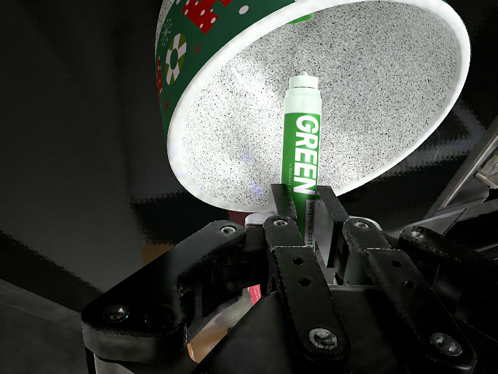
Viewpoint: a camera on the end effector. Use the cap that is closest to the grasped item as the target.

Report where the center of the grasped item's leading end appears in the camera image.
[303, 71]
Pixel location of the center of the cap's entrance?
[296, 19]
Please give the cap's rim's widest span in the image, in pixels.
32
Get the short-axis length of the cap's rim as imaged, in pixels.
6
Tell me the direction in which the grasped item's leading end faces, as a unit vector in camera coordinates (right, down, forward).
[0.04, -1.00, -0.03]
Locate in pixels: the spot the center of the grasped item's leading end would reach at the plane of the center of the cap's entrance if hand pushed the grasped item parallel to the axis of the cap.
[297, 19]
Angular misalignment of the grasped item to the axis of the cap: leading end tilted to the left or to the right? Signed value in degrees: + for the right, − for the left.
10
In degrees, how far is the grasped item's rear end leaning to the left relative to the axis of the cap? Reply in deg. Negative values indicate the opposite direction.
10
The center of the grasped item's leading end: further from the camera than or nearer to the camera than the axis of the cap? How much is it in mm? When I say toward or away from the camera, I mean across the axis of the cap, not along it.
Unclear from this view: probably between 8.0 mm nearer and 2.0 mm further. I'd look again from closer, or from another side.
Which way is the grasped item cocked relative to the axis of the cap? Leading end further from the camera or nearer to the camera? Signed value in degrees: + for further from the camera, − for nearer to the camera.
12
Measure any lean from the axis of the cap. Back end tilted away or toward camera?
toward
